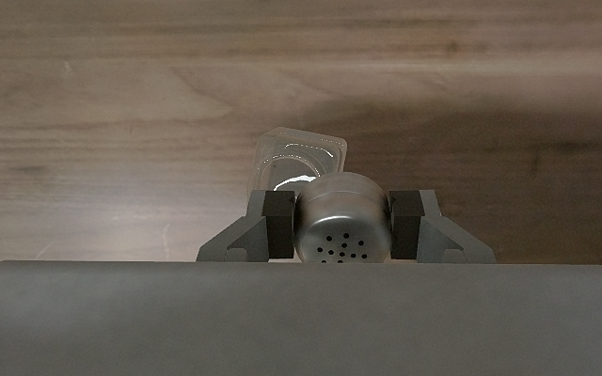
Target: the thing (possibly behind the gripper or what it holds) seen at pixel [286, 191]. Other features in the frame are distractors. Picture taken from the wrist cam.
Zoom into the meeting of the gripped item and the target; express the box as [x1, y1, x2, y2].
[180, 0, 530, 350]
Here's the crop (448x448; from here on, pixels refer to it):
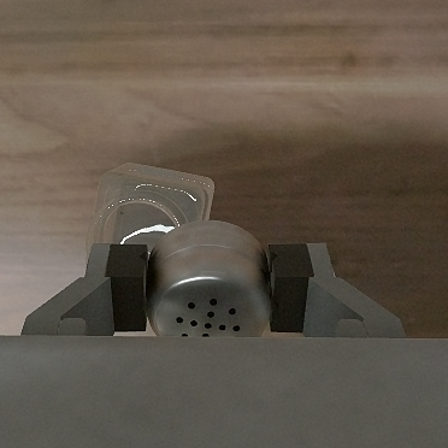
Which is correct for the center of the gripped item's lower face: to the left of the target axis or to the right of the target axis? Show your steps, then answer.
Leading end at (207, 271), target at (136, 245)
Gap along the axis ≈ 13.0 mm
Pushed straight on, it lands at (208, 263)
Its miss has a component of 71.4 px to the right
Scale that way ≈ 3.46 px/mm
Offset = 71.4 / 3.46 = 20.6 mm
Answer: Right
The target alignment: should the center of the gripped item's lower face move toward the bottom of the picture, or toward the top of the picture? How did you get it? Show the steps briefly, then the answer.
Leading end at (207, 271), target at (136, 245)
Gap along the axis ≈ 13.0 mm
Pushed straight on, it lands at (208, 263)
Its miss has a component of 17.5 px toward the bottom of the picture
Scale that way ≈ 3.43 px/mm
Offset = 17.5 / 3.43 = 5.1 mm
Answer: Up
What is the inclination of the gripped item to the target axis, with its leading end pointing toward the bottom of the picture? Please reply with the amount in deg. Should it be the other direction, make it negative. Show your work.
Leading end at (207, 271)
20 mm back along its center line: (208, 319)
If it were straight, that would be at (207, 285)
The difference has a component of 35.9 px toward the bottom of the picture
At about 4.02 px/mm, that's 35.9 / 4.02 = 8.9 mm
Its tail end leans asin(8.9 / 20) = 26° that way, so its leading end points toward the top of the picture
Answer: -26
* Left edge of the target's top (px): (84, 244)
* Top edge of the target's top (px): (136, 192)
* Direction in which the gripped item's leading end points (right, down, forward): [0.06, -0.55, 0.83]
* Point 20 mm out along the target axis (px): (128, 255)
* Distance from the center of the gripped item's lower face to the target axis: 21.3 mm
